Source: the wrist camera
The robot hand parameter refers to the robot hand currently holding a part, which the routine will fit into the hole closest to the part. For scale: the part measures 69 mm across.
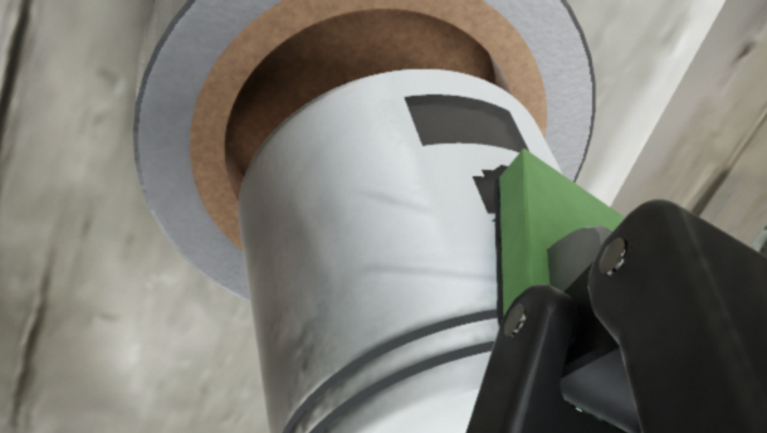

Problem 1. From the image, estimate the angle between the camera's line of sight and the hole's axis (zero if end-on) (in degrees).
33°
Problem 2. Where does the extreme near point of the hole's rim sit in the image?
[330, 17]
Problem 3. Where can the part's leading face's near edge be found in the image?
[357, 79]
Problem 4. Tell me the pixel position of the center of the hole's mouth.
[373, 147]
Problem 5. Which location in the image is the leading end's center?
[395, 199]
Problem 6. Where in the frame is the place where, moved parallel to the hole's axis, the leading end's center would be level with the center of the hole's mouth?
[378, 147]
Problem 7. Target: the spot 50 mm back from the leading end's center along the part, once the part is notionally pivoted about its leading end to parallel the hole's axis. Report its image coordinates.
[447, 360]
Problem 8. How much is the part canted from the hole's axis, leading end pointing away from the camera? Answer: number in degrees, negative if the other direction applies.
-9
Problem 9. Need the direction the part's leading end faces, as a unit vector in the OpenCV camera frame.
[-0.20, -0.70, 0.69]
